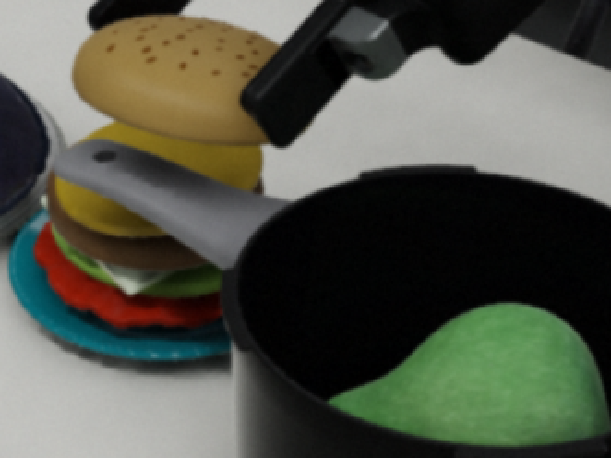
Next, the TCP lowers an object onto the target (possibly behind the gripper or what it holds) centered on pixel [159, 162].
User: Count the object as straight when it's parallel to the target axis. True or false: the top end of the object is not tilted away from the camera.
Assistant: False

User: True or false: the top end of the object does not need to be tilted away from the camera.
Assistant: True

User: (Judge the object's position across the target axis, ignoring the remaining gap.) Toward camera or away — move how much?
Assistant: 42.5 mm away from the camera.

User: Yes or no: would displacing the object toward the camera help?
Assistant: No

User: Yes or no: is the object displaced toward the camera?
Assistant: Yes

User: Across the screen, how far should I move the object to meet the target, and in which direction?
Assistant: 9.0 mm to the left

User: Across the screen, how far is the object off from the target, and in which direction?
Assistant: 9.0 mm to the right

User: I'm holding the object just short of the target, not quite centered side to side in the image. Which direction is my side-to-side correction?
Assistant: Leftward.

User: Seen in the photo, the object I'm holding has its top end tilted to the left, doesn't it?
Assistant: No
